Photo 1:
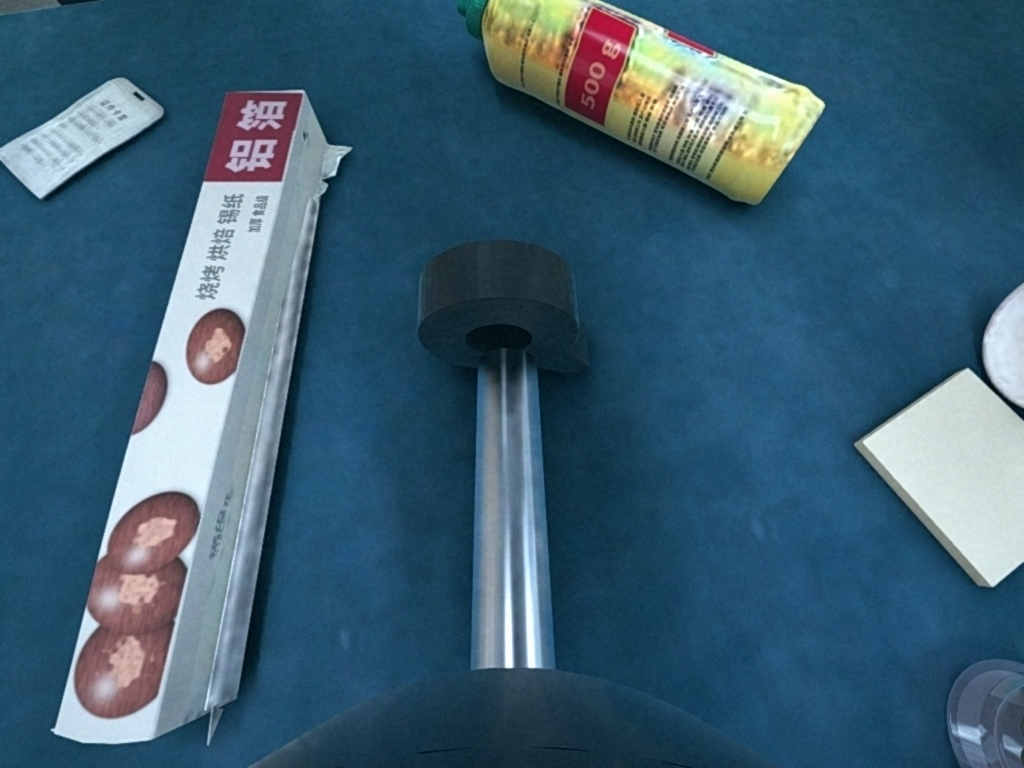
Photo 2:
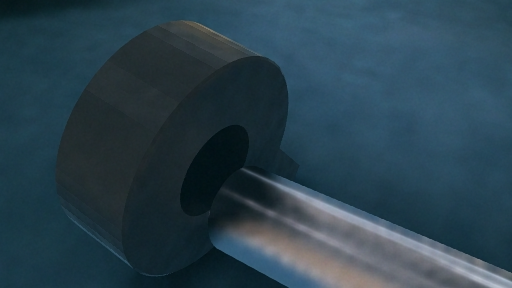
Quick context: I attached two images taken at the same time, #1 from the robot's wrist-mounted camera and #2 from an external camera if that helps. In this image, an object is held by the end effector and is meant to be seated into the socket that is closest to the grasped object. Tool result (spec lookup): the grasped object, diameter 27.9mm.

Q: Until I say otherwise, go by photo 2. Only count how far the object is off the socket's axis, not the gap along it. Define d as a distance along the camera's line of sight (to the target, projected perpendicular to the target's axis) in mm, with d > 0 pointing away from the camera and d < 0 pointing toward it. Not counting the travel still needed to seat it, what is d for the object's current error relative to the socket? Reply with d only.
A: 15.5

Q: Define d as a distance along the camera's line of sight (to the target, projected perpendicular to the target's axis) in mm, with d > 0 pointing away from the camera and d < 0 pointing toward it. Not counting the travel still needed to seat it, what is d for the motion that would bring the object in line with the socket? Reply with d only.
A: -15.5

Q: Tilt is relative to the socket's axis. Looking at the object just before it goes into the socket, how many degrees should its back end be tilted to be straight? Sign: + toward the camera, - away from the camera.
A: -11°

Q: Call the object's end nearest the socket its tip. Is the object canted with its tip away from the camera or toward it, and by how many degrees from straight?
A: Tip away from the camera, 11°

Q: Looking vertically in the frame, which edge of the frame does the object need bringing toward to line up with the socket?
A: The top edge

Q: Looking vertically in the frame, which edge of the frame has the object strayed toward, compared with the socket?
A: The bottom edge

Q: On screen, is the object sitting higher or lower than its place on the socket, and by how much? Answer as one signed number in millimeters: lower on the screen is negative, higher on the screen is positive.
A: -5.6 mm

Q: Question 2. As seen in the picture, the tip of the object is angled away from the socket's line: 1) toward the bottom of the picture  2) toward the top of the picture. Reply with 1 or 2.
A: 1

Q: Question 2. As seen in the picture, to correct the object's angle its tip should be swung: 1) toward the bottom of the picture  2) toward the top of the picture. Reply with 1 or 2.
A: 2
